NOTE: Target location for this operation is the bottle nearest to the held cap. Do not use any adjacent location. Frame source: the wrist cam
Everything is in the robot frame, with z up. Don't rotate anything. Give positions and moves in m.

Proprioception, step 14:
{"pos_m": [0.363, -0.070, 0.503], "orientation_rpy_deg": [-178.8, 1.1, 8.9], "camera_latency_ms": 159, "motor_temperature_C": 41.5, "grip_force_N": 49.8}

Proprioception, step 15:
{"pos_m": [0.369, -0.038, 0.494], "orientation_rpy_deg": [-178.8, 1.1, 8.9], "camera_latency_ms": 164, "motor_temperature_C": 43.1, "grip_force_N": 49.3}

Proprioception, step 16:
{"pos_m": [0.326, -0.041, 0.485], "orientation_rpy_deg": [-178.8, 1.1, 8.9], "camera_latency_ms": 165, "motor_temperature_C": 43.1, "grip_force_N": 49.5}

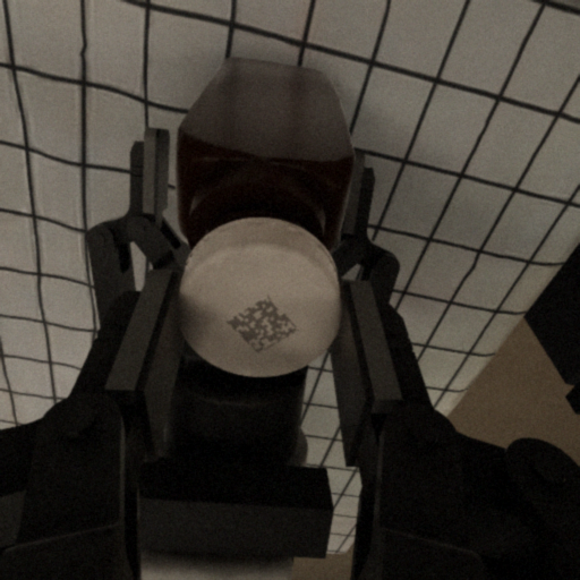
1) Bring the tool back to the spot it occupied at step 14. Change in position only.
[0.037, -0.029, 0.018]
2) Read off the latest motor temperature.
43.1 C
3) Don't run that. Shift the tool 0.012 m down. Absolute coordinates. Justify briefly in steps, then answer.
Now at [0.326, -0.041, 0.485]
Move by [0.000, 0.000, -0.012]
x: 0.326 + 0.000 = 0.326
y: -0.041 + 0.000 = -0.041
z: 0.485 - 0.012 = 0.473
Answer: [0.326, -0.041, 0.473]
